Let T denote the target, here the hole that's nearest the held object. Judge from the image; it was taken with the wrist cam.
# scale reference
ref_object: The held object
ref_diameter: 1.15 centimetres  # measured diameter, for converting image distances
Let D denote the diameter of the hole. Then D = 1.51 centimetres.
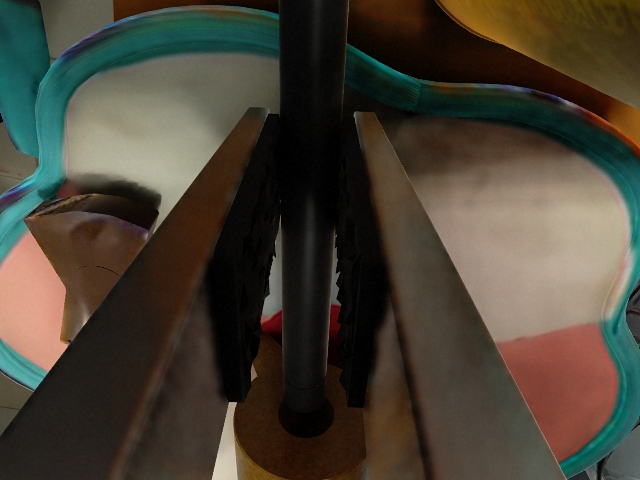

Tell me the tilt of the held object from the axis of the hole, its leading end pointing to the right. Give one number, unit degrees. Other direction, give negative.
1
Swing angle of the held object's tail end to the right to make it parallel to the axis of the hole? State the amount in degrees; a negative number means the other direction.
1
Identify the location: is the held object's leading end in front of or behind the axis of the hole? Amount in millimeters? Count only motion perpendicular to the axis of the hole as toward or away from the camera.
behind, 4.6 mm
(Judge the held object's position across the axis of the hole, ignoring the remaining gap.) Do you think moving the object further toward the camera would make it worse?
No
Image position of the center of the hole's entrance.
[306, 412]
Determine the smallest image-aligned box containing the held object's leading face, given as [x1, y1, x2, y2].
[282, 379, 324, 414]
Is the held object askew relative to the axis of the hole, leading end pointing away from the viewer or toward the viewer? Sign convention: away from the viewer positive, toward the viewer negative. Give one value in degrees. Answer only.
1
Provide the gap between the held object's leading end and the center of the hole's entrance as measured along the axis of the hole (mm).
1.1 mm
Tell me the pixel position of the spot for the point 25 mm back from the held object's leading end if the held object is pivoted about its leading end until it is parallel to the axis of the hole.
[306, 327]
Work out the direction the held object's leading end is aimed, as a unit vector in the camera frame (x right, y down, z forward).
[-0.04, 0.84, 0.54]
